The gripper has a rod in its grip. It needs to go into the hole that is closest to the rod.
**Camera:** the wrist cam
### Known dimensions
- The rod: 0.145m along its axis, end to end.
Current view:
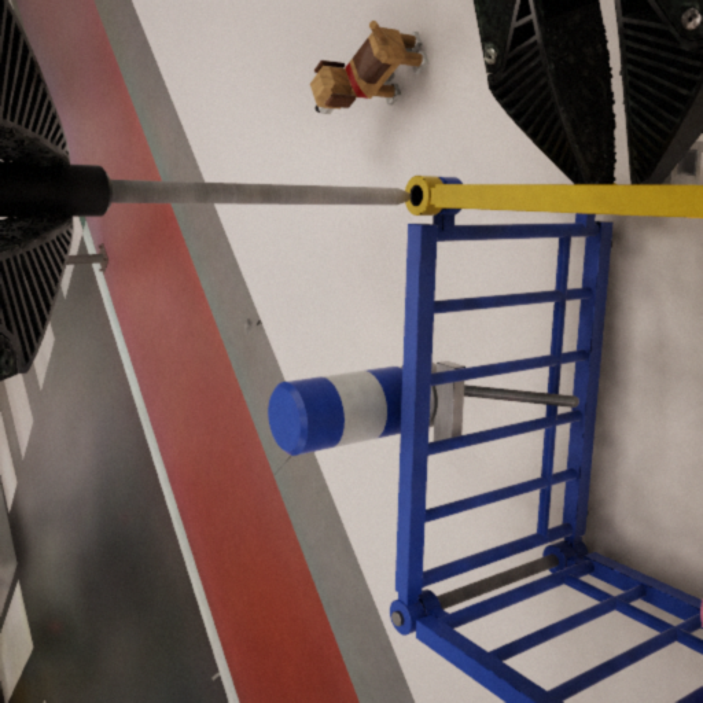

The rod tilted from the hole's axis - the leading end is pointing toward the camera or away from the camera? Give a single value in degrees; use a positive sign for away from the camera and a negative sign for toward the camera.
6
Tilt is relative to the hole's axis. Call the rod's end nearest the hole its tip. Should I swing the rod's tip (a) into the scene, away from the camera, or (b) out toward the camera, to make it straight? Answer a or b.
b
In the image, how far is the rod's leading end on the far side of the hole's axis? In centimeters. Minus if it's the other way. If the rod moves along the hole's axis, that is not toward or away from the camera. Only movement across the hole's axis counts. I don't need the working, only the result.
-0.23
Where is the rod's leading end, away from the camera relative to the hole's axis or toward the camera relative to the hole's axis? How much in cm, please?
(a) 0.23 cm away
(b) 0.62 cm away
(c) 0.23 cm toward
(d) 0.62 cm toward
c
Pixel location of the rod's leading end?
(406, 196)
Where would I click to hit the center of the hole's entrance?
(416, 195)
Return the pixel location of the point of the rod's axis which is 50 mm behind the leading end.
(291, 194)
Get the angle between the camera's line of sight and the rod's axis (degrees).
45 degrees
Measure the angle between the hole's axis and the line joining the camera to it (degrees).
50 degrees
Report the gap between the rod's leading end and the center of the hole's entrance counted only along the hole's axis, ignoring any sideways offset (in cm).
0.61 cm
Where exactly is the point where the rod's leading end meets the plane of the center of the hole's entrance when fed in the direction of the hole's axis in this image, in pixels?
(420, 196)
